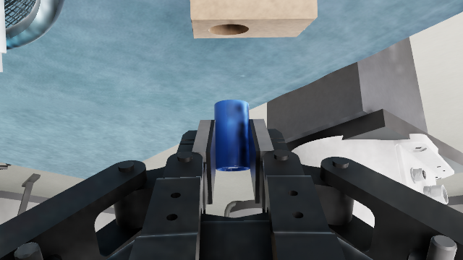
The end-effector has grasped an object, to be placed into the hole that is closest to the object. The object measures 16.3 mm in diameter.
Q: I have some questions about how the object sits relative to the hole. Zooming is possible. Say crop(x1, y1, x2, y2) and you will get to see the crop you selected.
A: crop(110, 0, 320, 210)
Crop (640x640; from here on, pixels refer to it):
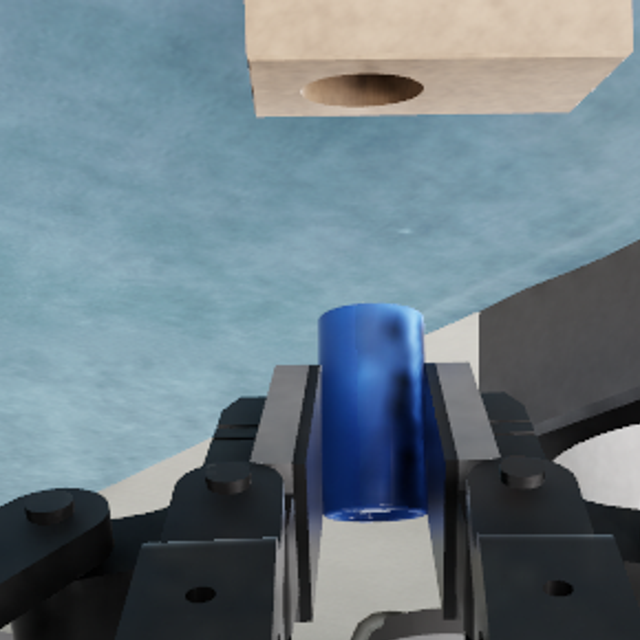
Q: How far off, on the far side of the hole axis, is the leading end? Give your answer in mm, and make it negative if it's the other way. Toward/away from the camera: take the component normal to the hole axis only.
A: 11
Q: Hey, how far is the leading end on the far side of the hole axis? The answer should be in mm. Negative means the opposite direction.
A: 11
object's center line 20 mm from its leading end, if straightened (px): (374, 449)
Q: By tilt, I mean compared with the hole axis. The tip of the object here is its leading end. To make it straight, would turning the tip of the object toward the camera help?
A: Yes
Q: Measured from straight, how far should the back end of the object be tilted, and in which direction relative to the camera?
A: 15°, away from the camera
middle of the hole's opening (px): (362, 91)
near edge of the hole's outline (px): (361, 73)
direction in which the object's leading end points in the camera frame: [-0.03, -0.97, 0.24]
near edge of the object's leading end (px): (370, 302)
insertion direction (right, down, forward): [-0.03, -1.00, -0.02]
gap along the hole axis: 32 mm
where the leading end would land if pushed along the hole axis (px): (363, 110)
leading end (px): (370, 319)
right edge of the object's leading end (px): (423, 317)
